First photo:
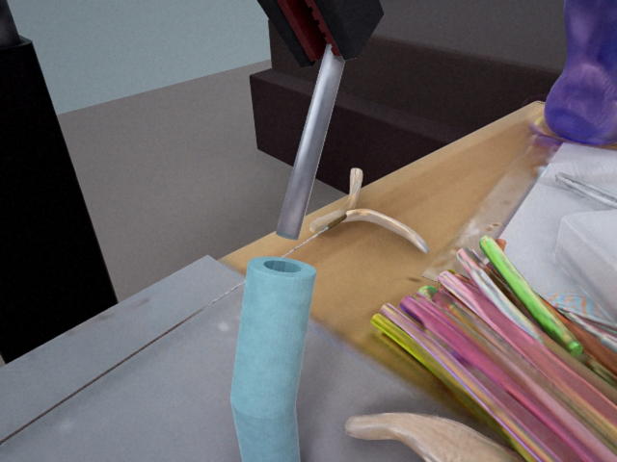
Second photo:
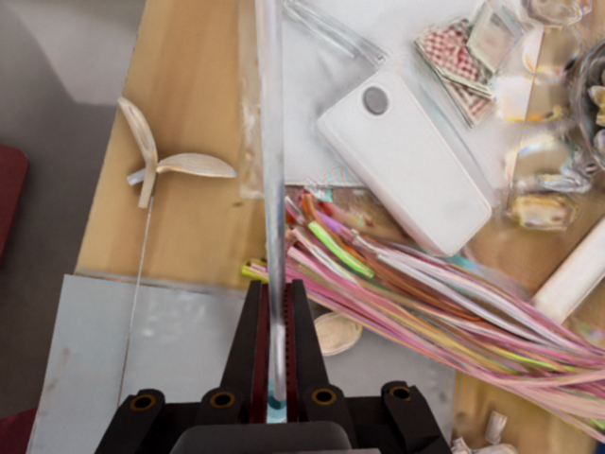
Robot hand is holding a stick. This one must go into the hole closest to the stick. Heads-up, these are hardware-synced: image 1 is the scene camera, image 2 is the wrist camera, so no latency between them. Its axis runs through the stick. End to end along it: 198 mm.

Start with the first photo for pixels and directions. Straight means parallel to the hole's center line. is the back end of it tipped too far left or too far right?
right

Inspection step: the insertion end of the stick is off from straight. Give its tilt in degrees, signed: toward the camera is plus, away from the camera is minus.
23°

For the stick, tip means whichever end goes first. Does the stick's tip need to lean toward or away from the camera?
It needs to lean away from the camera.

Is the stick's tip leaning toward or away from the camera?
It's leaning toward the camera.
